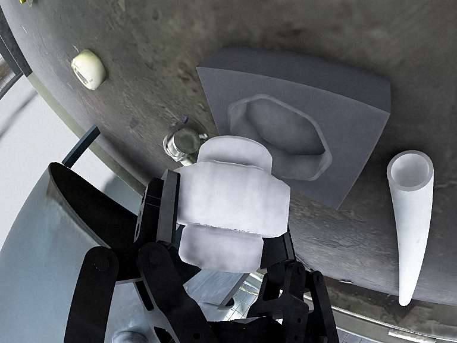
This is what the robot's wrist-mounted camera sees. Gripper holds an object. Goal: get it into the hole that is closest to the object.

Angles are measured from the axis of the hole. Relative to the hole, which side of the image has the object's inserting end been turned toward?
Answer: Left
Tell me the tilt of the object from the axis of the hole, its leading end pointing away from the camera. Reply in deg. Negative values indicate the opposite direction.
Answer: -1
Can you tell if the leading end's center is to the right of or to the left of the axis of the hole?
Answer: left
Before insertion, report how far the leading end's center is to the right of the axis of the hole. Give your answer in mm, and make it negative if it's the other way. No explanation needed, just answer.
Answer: -17
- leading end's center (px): (236, 152)
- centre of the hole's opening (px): (274, 144)
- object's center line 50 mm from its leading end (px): (222, 238)
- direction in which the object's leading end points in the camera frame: [0.15, -0.93, 0.34]
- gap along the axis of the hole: 19 mm
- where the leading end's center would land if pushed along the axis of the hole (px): (252, 131)
